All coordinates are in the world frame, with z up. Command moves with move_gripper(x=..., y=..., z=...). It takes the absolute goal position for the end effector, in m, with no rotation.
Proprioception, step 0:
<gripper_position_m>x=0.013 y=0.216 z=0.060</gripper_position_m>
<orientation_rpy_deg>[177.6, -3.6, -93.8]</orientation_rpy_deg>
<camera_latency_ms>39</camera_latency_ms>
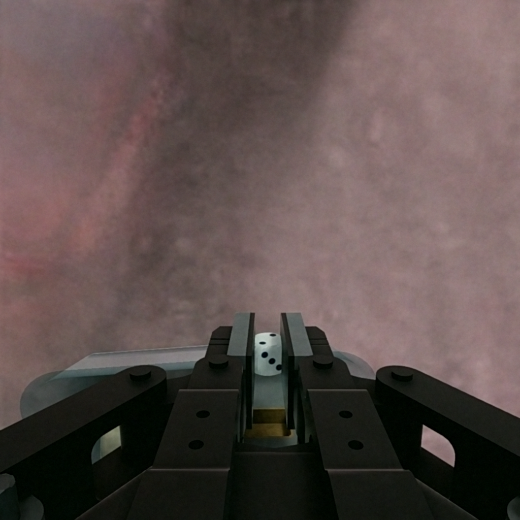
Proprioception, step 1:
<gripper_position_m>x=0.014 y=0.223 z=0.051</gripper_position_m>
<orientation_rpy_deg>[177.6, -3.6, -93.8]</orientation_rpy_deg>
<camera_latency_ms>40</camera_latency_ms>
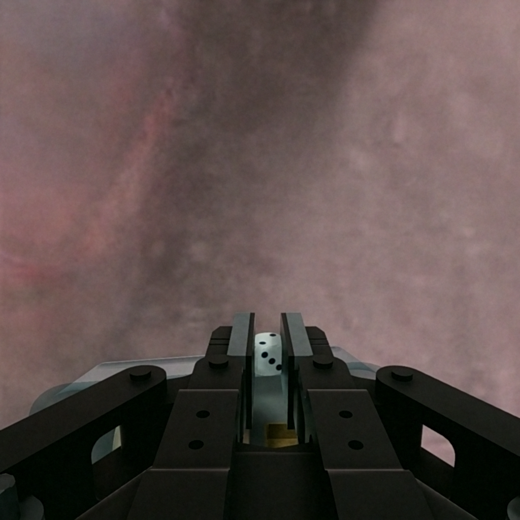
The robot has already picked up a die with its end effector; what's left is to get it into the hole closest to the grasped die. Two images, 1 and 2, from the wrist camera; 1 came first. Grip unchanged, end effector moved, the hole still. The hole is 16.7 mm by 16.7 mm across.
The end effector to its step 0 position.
move_gripper(x=0.013, y=0.216, z=0.060)

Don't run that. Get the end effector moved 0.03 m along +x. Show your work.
Now at x=0.014 y=0.223 z=0.051
Move by x=0.030 y=0.000 z=0.000
x: 0.014 + 0.030 = 0.044
y: 0.223 + 0.000 = 0.223
z: 0.051 + 0.000 = 0.051
So: move_gripper(x=0.044, y=0.223, z=0.051)
